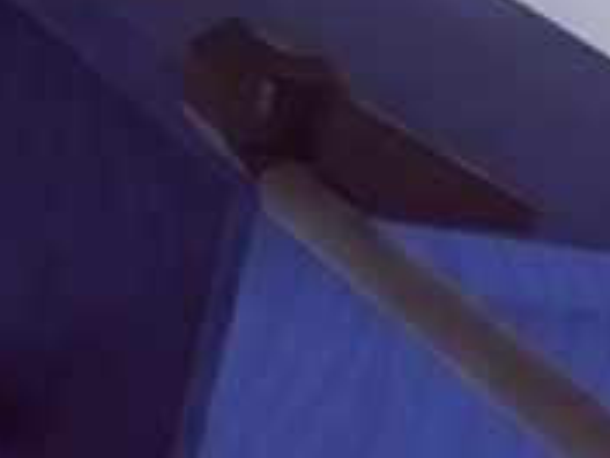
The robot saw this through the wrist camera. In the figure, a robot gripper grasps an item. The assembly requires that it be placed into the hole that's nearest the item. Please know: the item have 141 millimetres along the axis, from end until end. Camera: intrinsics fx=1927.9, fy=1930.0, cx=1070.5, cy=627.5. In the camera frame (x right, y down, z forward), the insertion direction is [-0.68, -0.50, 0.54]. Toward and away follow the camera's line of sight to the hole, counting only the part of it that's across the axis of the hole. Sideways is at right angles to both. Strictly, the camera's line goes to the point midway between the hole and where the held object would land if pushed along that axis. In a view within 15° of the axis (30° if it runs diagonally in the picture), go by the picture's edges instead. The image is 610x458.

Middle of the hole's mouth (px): [289, 119]
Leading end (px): [272, 181]
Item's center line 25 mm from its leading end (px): [362, 253]
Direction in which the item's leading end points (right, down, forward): [-0.63, -0.44, 0.64]
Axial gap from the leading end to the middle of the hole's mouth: 2.4 mm
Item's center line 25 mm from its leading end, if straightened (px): [384, 272]
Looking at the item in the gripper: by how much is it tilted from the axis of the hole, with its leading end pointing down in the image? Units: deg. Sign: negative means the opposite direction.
0
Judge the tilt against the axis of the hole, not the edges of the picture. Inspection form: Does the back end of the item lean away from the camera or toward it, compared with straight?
The back end leans 7° toward the camera.
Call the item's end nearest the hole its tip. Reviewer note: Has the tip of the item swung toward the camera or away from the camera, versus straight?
The tip has swung 7° away from the camera.
